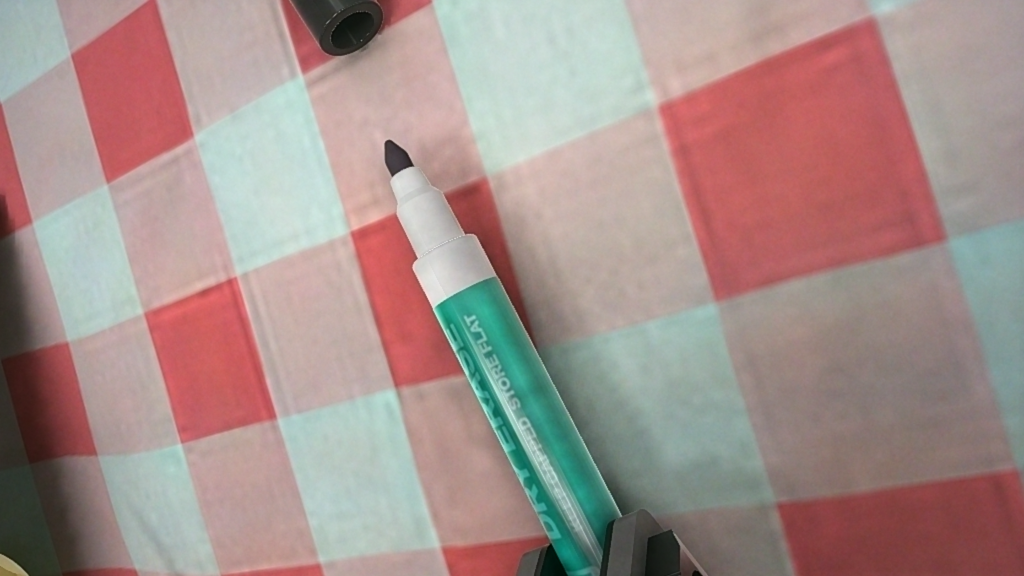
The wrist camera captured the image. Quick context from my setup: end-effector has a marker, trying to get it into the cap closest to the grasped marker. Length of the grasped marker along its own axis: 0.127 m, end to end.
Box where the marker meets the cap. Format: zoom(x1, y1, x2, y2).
zoom(130, 0, 470, 340)
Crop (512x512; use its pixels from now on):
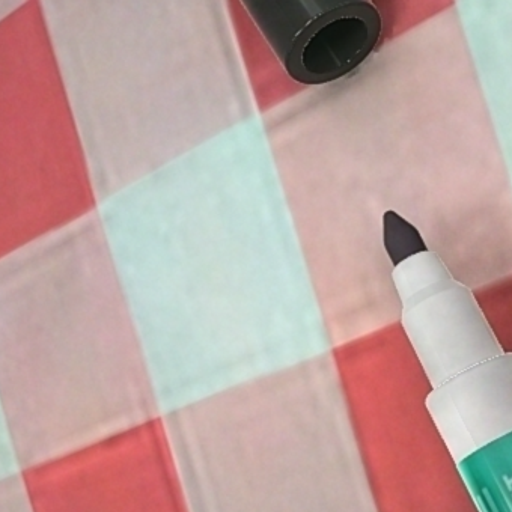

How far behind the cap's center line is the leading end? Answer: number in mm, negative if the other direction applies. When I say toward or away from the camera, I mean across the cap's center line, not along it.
-5.4

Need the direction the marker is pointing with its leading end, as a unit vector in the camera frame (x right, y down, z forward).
[-0.46, -0.88, 0.10]

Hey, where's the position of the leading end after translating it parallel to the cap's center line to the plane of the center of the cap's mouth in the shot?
(281,57)

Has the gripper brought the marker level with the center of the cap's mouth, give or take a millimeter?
No

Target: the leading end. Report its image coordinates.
(387,212)

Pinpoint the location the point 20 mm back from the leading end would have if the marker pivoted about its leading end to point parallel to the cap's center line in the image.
(465,325)

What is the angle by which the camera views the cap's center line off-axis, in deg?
58

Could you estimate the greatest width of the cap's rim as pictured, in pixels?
74

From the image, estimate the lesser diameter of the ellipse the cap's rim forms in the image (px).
42

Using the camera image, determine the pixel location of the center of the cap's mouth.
(335,46)

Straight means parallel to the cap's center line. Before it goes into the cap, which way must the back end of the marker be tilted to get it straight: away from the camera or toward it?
The back end must be tilted 4° toward the camera.

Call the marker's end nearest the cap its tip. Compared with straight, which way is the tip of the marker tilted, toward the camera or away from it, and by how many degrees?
Toward the camera, 4°

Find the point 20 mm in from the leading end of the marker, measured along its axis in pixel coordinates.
(451,337)
